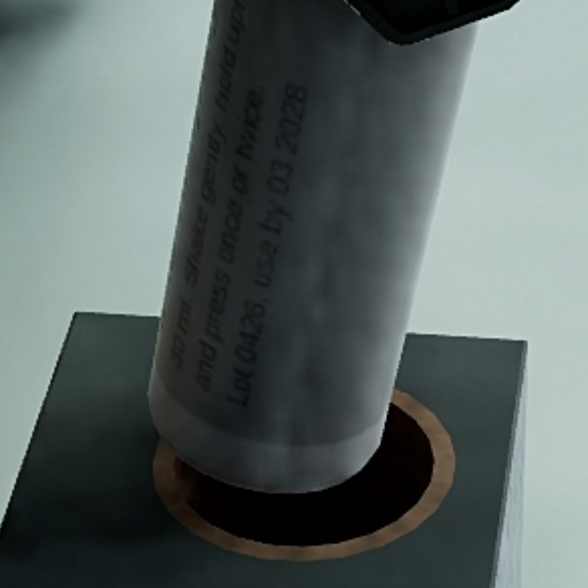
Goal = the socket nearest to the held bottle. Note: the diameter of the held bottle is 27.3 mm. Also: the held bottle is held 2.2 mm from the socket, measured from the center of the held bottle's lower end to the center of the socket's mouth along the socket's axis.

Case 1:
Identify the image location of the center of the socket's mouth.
[304, 462]
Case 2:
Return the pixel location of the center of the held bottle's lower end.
[262, 427]
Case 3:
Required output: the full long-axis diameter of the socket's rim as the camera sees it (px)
261
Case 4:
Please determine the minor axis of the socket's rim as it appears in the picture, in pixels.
163
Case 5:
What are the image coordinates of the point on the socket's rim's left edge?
[173, 467]
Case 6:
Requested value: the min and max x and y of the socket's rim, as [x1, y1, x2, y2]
[173, 383, 434, 546]
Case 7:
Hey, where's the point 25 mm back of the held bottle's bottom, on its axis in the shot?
[298, 248]
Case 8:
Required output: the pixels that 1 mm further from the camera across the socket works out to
5.4
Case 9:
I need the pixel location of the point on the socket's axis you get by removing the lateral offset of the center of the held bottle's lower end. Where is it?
[303, 447]
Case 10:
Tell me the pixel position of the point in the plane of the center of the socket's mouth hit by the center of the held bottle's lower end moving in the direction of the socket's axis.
[263, 442]
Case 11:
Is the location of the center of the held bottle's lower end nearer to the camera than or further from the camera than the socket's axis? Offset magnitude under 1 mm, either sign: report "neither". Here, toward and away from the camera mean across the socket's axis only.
Further
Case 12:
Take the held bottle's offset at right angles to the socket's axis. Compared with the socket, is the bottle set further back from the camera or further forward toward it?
Further back
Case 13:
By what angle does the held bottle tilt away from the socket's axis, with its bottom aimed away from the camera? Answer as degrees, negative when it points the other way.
-0.9
